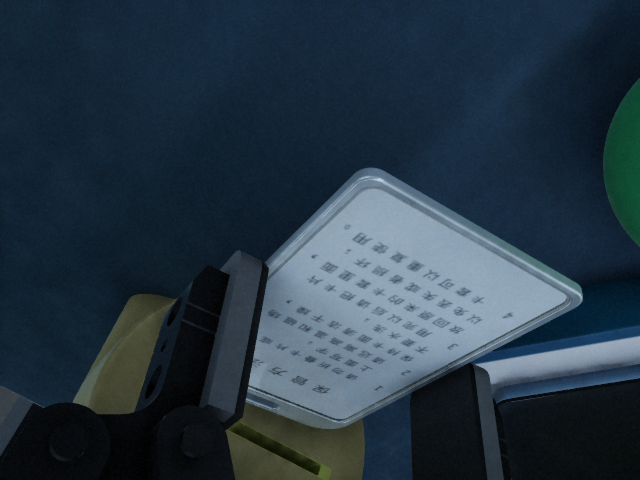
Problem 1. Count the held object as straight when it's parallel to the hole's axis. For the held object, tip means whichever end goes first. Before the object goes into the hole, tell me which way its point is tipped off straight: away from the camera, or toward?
Toward

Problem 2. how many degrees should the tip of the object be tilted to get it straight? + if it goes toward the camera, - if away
-7°

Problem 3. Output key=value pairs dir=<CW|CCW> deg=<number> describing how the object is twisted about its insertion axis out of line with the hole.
dir=CCW deg=8

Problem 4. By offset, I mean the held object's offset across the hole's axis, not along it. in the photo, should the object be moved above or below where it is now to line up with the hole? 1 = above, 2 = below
2

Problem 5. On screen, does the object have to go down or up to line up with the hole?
Down

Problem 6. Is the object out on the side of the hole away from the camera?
Yes

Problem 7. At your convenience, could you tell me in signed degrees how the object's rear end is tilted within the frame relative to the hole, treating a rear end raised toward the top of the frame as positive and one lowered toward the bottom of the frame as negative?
+5°
